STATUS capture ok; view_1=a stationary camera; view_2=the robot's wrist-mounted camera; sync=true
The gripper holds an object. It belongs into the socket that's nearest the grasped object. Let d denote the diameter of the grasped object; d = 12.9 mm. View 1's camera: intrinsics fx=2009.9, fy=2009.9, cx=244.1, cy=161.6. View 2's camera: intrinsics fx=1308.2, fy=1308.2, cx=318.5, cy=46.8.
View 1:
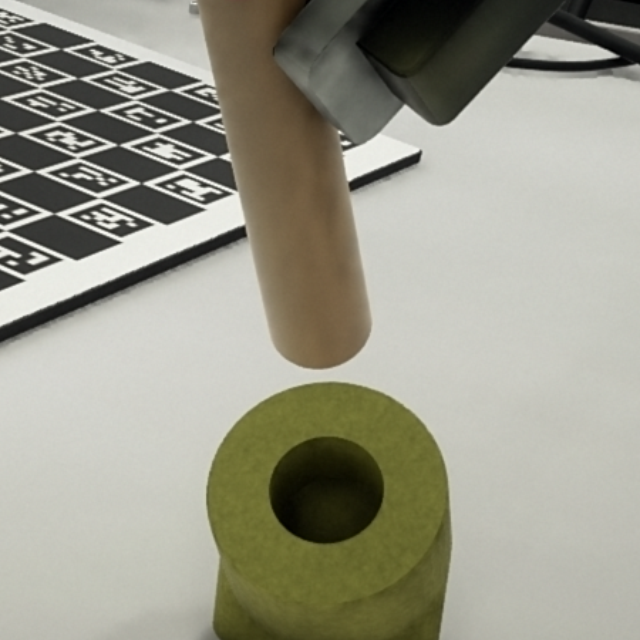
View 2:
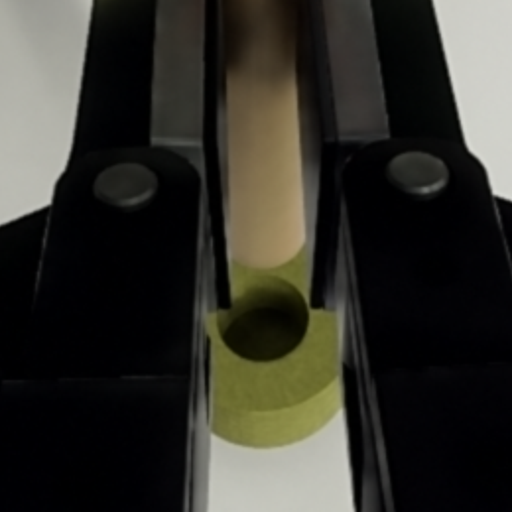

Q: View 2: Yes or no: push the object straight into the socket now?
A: No. Shift the object 0.0043 m farther from the camera. Then push it straight in.
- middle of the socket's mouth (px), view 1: (326, 489)
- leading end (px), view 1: (320, 322)
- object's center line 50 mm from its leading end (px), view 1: (274, 93)
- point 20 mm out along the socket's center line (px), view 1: (314, 428)
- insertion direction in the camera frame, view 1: [0.11, 0.54, 0.84]
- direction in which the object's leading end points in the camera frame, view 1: [0.13, 0.54, 0.83]
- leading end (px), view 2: (262, 228)
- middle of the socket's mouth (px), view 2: (262, 317)
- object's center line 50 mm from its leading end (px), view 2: (258, 30)
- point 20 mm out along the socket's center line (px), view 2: (259, 269)
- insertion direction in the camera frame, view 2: [-0.01, 0.57, 0.82]
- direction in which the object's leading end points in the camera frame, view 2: [-0.03, 0.57, 0.82]
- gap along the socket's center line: 0.0432 m
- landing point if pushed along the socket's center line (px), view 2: (268, 340)
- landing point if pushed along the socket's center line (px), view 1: (344, 466)
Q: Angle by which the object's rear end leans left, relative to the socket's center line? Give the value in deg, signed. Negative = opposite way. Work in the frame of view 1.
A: 1
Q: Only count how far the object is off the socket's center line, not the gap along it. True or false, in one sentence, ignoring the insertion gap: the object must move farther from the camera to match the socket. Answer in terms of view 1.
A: False, it must not move farther from the camera.
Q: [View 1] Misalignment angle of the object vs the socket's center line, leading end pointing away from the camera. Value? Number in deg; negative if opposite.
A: 0
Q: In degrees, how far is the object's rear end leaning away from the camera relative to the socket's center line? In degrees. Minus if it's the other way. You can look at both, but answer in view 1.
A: 0
